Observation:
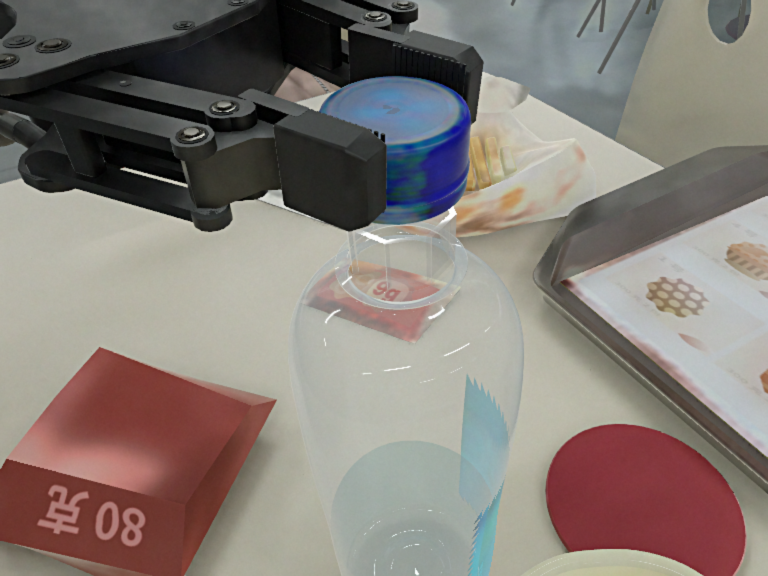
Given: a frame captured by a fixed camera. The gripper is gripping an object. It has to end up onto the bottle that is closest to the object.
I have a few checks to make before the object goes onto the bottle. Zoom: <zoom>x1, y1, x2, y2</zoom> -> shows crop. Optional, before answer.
<zoom>240, 30, 500, 290</zoom>
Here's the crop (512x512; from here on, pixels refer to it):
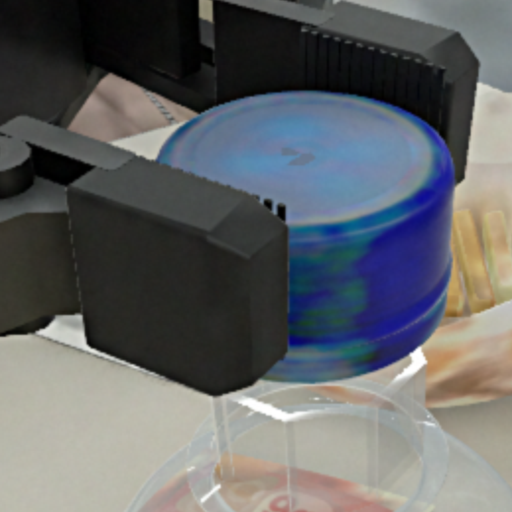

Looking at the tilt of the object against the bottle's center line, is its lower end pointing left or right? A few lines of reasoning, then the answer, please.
Lower end at (304, 296)
10 mm back along its center line: (303, 216)
If it were straight, that would be at (300, 214)
The difference has a component of 3.3 px right
At about 9.54 px/mm, that's 3.3 / 9.54 = 0.3 mm
Its tail end leans asin(0.3 / 10) = 2° that way, so its lower end points left
Answer: Left

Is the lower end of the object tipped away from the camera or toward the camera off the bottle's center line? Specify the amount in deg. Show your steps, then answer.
Lower end at (304, 296)
10 mm back along its center line: (303, 216)
If it were straight, that would be at (300, 214)
The difference has a component of 2.1 px toward the camera
At about 4.71 px/mm, that's 2.1 / 4.71 = 0.4 mm
Its tail end leans asin(0.4 / 10) = 2° that way, so its lower end points away from the camera
Answer: 2° away
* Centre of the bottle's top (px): (312, 351)
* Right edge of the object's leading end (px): (445, 292)
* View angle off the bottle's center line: 55°
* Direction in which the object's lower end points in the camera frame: [0.02, 0.70, 0.71]
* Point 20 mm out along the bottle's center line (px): (304, 192)
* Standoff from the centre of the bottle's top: 7.5 mm
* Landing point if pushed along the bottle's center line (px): (306, 352)
